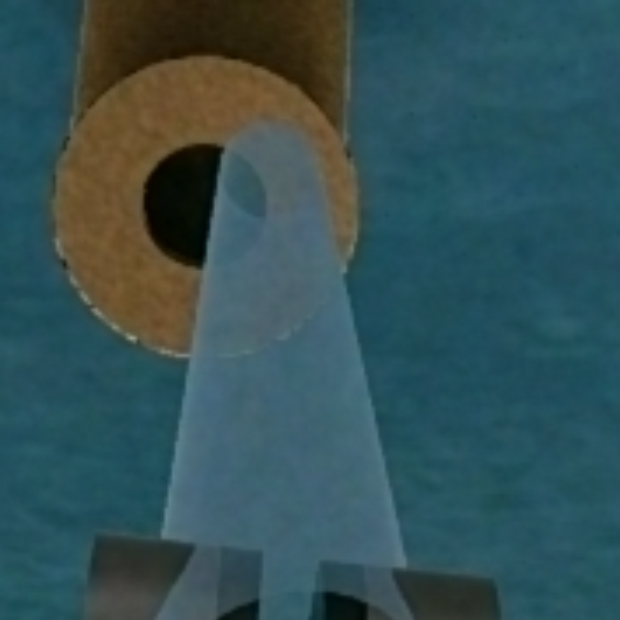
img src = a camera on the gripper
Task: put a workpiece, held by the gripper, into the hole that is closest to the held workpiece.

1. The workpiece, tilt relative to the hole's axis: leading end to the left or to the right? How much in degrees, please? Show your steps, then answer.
Leading end at [269, 169]
50 mm back along its center line: [271, 232]
If it were straight, that would be at [286, 194]
The difference has a component of 14.8 px to the left
At about 11.24 px/mm, that's 14.8 / 11.24 = 1.3 mm
Its rear end leans asin(1.3 / 50) = 1° that way, so its leading end points to the right
Answer: right, 1°
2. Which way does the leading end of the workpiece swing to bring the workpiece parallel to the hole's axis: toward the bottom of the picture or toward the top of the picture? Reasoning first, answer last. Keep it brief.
Leading end at [269, 169]
50 mm back along its center line: [271, 232]
If it were straight, that would be at [286, 194]
The difference has a component of 37.6 px toward the bottom of the picture
At about 11.08 px/mm, that's 37.6 / 11.08 = 3.4 mm
Its rear end leans asin(3.4 / 50) = 4° that way, so its leading end points toward the top of the picture
Answer: down
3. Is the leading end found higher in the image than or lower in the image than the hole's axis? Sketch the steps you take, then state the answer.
Leading end at [269, 169], hole at [203, 206]
Gap along the axis ≈ 9.0 mm
Pushed straight in, it lands at [267, 166]
Its miss has a component of 40.4 px toward the top of the picture
Scale that way ≈ 8.67 px/mm
Offset = 40.4 / 8.67 = 4.7 mm
Answer: higher
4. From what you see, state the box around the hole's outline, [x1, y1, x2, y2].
[141, 144, 266, 268]
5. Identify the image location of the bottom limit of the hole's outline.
[203, 269]
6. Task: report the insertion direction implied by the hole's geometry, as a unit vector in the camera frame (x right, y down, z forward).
[0.14, 0.01, 0.99]
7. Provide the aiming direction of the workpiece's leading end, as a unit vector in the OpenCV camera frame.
[0.16, -0.06, 0.98]
